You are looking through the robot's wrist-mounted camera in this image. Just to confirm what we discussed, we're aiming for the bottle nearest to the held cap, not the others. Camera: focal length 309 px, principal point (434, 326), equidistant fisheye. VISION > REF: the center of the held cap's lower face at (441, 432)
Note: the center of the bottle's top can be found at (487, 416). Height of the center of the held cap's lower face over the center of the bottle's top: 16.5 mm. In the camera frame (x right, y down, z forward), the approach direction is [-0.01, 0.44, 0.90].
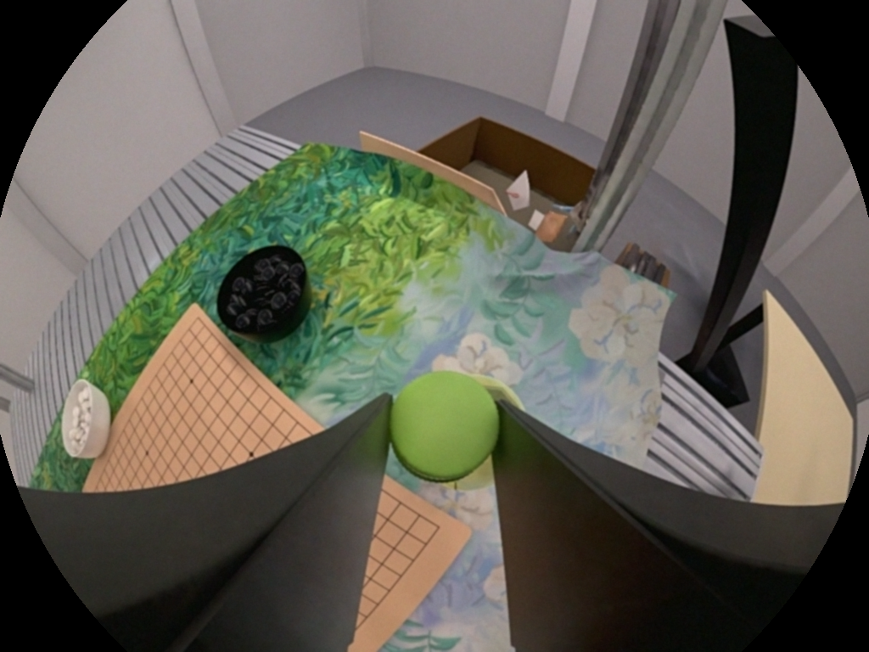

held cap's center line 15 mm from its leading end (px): (444, 425)
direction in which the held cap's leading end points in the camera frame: [-0.04, 0.45, 0.89]
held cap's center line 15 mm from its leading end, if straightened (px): (443, 426)
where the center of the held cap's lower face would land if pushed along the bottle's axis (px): (439, 437)

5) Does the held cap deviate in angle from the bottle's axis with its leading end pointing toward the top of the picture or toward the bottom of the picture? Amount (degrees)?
down, 1°

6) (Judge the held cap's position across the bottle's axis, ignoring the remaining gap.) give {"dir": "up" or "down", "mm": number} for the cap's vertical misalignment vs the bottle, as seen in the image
{"dir": "down", "mm": 8}
